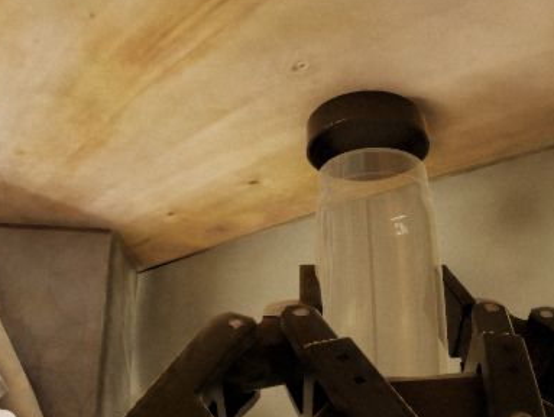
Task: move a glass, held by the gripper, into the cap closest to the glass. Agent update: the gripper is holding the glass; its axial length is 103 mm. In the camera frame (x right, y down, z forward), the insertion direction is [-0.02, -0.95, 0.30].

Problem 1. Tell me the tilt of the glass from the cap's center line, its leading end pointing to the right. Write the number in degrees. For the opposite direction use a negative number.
1

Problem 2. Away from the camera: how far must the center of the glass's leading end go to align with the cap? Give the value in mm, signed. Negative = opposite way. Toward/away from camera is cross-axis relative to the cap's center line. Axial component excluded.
-6.1

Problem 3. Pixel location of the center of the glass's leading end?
(372, 176)

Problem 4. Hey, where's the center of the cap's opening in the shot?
(368, 152)

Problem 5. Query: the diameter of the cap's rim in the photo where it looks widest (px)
118

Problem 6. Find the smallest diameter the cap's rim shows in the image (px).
62

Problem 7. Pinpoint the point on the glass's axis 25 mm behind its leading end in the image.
(376, 232)

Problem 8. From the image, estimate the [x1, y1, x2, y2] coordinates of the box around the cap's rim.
[309, 118, 426, 180]

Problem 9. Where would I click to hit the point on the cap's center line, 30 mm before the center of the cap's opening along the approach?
(374, 220)

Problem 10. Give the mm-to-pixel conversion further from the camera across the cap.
1.3

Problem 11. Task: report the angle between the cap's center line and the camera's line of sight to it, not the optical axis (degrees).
58

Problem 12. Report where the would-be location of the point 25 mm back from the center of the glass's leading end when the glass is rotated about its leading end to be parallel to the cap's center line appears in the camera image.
(376, 232)

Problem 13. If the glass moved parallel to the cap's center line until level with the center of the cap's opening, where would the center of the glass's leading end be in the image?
(370, 160)

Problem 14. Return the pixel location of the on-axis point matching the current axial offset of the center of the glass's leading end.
(369, 168)
